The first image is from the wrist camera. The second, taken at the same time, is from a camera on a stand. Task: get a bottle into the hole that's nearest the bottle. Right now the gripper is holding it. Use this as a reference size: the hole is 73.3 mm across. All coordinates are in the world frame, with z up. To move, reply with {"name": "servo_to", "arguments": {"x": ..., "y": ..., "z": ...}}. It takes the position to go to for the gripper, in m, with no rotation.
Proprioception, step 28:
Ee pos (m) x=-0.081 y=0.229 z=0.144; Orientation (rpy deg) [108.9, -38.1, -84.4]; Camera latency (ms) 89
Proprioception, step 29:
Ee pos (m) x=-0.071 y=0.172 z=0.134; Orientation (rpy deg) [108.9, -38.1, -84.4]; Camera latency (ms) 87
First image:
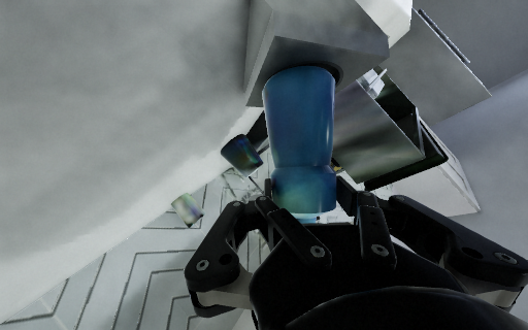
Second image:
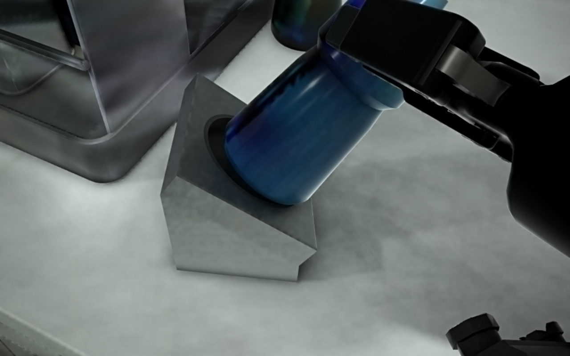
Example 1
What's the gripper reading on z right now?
0.134 m
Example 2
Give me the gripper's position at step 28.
x=-0.081 y=0.229 z=0.144
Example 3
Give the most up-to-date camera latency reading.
87 ms
